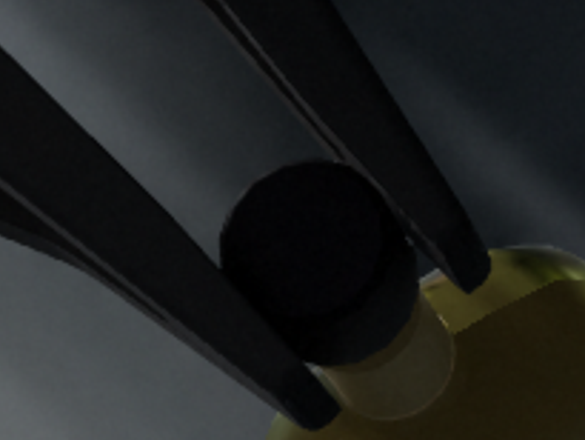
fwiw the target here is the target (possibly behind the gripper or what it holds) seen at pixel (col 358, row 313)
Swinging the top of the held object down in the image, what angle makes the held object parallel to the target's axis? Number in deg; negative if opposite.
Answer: -8

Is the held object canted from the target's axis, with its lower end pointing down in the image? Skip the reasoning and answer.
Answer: No

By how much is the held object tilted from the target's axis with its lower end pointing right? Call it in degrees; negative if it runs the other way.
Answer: -6
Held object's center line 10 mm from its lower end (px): [313, 253]
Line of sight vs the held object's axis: 19°
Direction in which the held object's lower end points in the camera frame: [0.22, 0.24, 0.95]
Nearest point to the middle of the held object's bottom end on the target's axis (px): [336, 283]
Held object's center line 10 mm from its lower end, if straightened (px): [301, 239]
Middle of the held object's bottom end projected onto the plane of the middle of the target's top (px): [356, 313]
